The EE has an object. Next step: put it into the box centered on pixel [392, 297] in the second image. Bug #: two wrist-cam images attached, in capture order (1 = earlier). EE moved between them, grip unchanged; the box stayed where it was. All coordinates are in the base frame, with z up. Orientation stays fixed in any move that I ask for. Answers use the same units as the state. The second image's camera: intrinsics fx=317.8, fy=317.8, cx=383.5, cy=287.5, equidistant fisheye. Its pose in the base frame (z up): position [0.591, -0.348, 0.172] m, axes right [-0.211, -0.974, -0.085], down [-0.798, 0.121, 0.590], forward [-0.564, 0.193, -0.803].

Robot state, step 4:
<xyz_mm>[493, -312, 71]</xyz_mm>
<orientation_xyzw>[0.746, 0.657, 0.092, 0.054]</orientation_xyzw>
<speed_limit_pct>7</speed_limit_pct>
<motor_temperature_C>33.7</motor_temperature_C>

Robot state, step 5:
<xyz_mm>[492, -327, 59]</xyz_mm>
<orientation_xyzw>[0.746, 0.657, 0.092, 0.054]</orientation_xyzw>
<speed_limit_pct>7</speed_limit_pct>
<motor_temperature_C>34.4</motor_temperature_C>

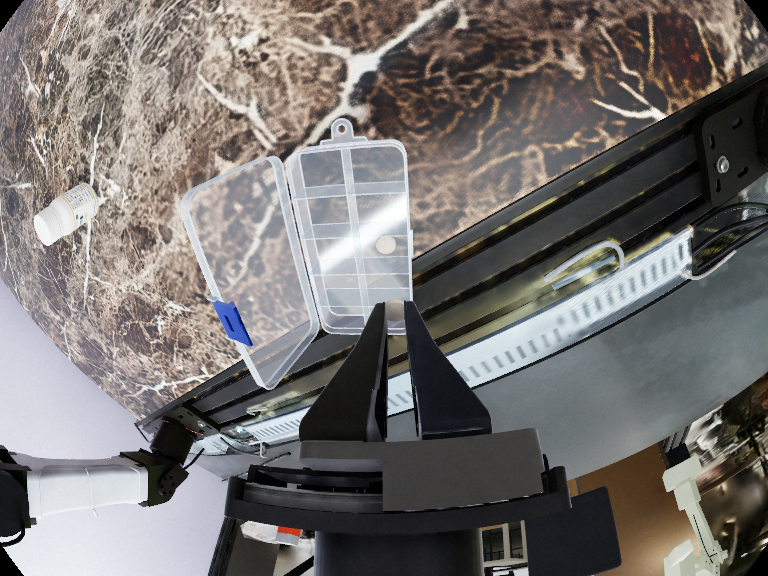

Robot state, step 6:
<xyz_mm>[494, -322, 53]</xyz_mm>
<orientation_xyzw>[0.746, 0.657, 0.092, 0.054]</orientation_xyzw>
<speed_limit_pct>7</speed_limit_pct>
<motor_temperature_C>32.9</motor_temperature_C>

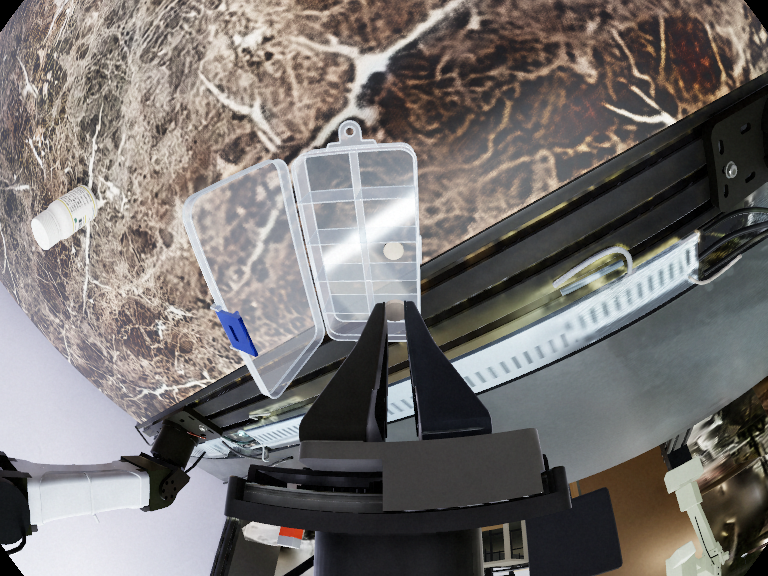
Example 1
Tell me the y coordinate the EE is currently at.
-322
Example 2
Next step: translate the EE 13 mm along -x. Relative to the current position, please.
[-13, 0, 0]
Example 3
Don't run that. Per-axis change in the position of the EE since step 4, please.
[1, -10, -18]
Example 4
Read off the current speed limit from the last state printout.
7%
